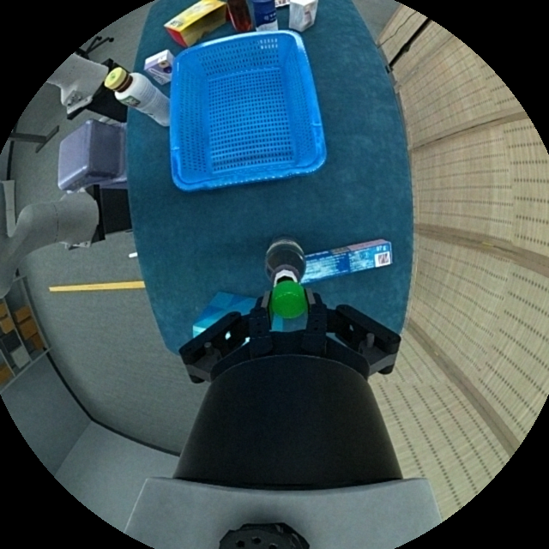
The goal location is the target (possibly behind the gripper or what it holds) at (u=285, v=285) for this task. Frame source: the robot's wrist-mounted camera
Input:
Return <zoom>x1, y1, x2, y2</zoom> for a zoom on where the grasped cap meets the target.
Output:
<zoom>240, 230, 340, 330</zoom>
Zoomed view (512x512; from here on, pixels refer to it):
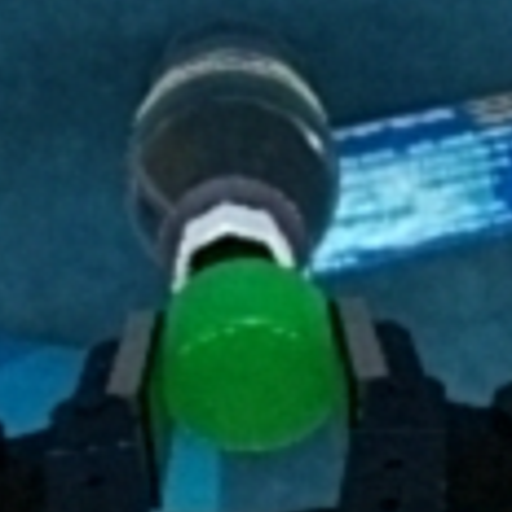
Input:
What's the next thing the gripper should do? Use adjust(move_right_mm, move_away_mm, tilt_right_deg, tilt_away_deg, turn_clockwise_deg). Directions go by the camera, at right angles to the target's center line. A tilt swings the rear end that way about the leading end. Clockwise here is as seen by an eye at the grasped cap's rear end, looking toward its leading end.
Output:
adjust(-2.5, -0.1, 0, -15, 0)
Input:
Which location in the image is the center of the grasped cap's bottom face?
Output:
(247, 326)
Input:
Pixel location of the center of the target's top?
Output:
(233, 281)
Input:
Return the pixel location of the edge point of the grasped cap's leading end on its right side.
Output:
(329, 322)
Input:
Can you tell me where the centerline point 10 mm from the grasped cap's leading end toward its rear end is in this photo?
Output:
(249, 359)
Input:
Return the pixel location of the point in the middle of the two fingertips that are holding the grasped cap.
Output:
(250, 367)
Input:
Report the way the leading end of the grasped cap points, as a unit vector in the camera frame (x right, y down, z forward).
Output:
[0.02, -0.53, 0.84]
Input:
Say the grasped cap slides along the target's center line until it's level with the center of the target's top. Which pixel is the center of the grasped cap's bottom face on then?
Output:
(245, 281)
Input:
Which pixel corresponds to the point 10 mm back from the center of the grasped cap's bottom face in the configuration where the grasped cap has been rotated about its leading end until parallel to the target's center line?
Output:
(248, 347)
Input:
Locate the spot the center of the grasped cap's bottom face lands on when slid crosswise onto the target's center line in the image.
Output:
(234, 326)
